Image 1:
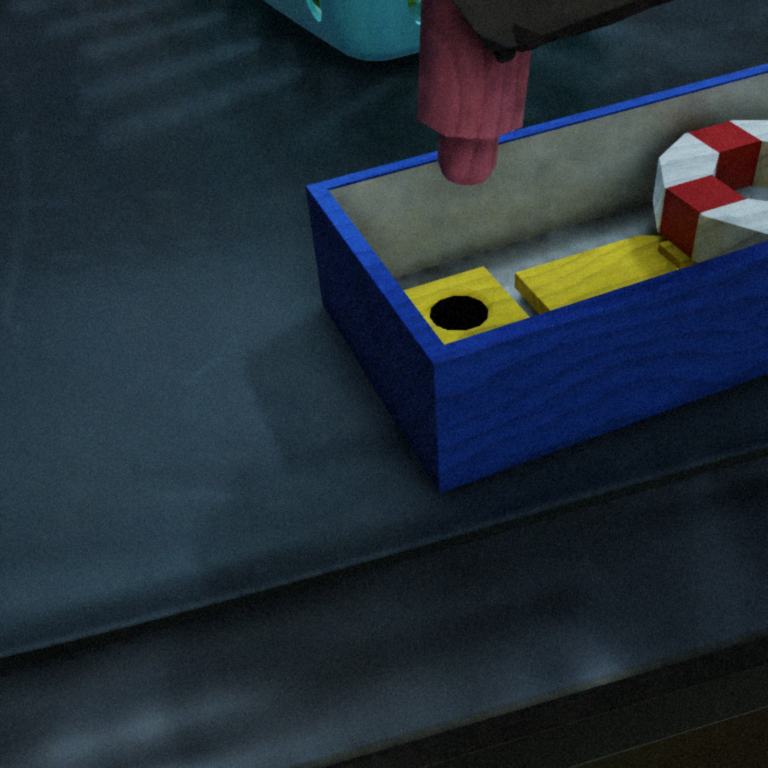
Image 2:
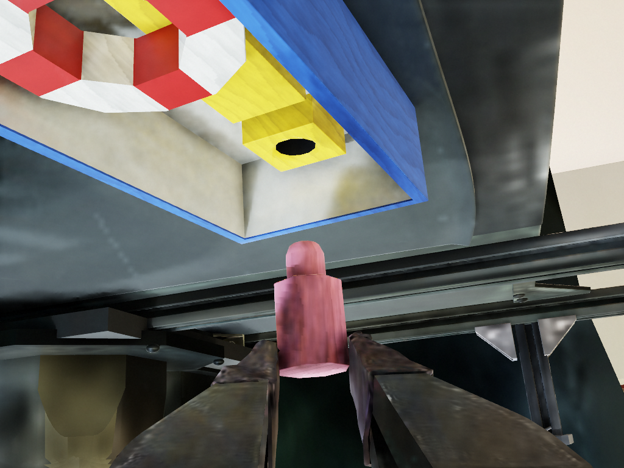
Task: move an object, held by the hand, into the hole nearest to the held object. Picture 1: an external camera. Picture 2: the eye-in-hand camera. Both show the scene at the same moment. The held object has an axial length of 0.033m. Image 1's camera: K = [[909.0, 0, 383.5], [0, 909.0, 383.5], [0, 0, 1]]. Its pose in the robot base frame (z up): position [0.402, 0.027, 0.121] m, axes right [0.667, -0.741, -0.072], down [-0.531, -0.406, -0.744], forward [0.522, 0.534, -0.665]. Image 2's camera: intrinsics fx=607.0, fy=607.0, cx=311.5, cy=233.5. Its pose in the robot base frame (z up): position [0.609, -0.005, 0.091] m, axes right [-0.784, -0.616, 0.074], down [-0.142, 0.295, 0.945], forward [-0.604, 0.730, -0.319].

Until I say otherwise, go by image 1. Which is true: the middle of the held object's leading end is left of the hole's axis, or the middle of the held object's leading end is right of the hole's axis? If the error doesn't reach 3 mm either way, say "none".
none

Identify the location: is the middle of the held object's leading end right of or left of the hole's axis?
Right

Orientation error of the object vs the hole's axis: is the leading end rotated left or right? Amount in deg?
5° left

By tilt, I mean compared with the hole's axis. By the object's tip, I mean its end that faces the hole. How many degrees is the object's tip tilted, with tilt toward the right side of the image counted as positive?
-5°
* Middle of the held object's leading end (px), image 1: (465, 174)
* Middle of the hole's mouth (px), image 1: (458, 309)
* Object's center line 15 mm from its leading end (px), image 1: (472, 91)
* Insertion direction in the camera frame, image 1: [0.07, 0.74, 0.66]
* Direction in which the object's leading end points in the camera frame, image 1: [-0.01, 0.74, 0.67]
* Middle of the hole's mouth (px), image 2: (295, 149)
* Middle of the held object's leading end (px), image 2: (303, 245)
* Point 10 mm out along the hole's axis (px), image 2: (298, 182)
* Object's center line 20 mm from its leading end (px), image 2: (309, 319)
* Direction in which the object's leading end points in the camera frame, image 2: [-0.08, -0.92, 0.39]
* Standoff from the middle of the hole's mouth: 29.2 mm
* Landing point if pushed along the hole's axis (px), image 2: (296, 146)
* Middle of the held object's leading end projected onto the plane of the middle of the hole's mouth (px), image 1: (467, 309)
